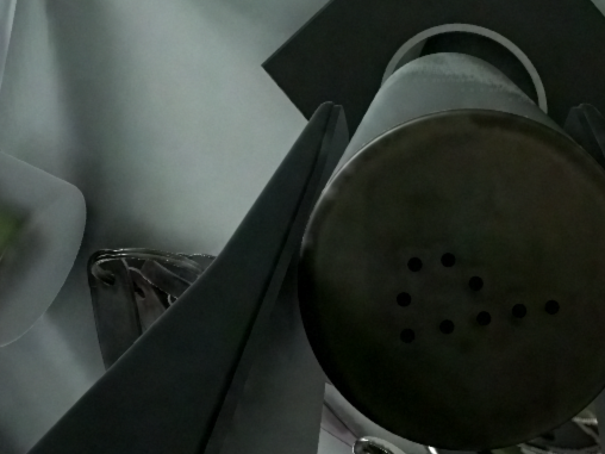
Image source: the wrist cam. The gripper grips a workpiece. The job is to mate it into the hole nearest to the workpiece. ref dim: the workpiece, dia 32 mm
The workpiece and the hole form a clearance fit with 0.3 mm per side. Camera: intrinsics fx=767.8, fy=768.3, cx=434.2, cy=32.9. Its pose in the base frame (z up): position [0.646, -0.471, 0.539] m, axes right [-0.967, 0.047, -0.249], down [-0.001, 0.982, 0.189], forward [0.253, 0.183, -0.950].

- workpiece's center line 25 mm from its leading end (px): (452, 161)
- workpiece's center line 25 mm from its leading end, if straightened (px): (412, 183)

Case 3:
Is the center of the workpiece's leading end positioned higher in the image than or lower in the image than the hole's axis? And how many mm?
lower, 1.8 mm
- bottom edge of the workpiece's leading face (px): (448, 216)
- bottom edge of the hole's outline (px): (460, 181)

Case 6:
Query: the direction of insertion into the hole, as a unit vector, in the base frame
[0.00, 0.00, -1.00]

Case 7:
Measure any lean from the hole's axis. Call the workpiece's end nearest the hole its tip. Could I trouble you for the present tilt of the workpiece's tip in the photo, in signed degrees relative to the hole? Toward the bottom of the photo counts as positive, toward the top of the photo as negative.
+9°

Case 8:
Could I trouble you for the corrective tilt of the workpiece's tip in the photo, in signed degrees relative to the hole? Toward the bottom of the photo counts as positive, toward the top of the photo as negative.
-9°

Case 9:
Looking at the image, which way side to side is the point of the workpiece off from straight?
Left

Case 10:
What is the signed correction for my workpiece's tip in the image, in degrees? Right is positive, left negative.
15°

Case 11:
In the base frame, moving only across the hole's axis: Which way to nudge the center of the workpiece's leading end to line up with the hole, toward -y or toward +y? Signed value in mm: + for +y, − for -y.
-1.8
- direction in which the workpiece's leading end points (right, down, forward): [-0.01, -0.04, 1.00]

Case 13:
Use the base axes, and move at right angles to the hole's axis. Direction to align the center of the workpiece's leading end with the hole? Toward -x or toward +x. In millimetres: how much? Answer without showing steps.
+x, 0.1 mm
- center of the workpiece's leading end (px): (448, 134)
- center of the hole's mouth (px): (461, 108)

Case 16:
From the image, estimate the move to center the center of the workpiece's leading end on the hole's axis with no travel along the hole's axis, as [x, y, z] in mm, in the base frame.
[0.1, -1.8, 0.0]
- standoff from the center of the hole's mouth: 12.2 mm
